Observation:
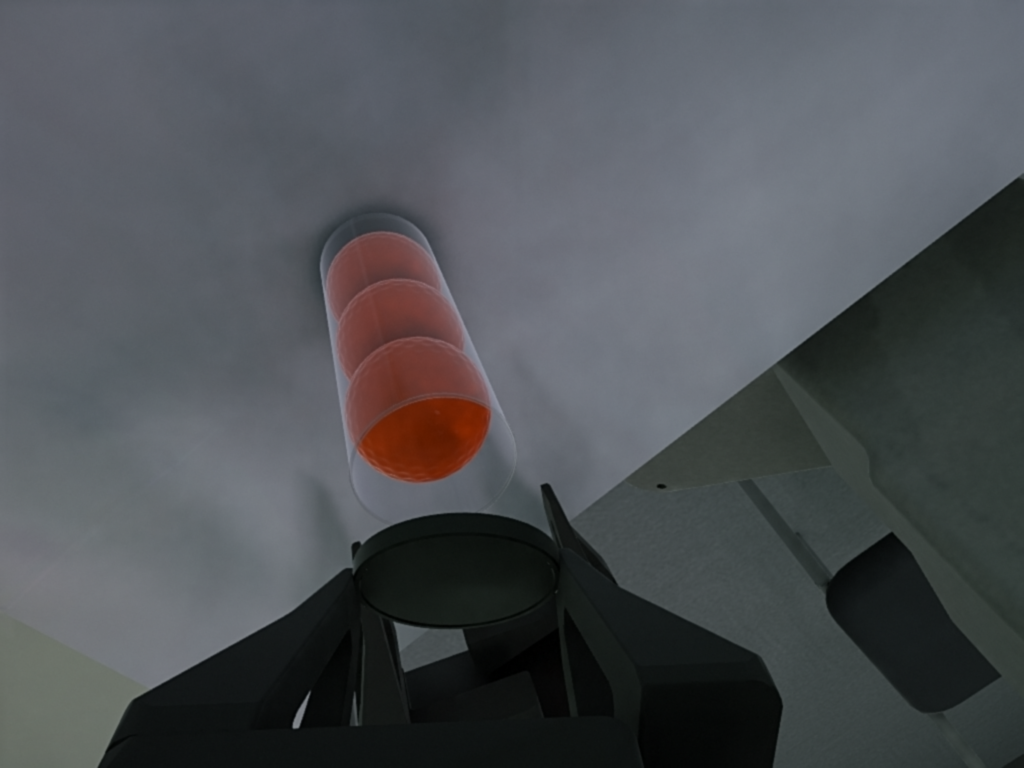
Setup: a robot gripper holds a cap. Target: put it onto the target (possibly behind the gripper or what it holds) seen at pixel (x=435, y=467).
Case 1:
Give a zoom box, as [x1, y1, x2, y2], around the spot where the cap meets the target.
[260, 280, 680, 700]
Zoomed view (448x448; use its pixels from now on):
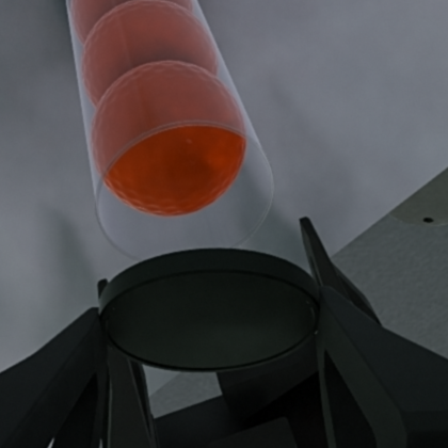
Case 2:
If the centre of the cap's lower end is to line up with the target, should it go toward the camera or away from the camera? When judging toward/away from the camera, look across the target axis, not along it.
away
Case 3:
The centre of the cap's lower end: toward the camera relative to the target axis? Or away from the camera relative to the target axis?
toward
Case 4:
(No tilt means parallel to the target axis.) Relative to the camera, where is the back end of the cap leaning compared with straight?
Away from the camera
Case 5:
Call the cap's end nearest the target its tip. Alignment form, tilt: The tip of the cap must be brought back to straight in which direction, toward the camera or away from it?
The tip must be brought back 16° away from the camera.
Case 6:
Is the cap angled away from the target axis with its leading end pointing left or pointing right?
right
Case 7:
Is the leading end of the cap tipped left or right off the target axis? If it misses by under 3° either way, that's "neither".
right
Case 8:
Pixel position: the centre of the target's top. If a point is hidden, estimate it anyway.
[187, 199]
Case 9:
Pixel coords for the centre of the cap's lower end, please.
[210, 305]
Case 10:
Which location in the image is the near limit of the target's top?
[166, 126]
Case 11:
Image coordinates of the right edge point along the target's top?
[274, 173]
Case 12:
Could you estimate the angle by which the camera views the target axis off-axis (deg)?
39°
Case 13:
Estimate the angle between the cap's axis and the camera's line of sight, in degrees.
63°
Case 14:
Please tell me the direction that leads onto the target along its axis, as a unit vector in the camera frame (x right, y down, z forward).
[-0.25, -0.52, 0.82]
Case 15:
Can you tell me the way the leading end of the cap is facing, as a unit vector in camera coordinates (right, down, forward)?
[-0.06, -0.77, 0.64]
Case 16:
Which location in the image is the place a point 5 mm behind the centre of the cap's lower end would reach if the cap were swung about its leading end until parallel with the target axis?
[215, 321]
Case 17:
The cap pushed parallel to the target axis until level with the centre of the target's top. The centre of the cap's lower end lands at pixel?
[179, 193]
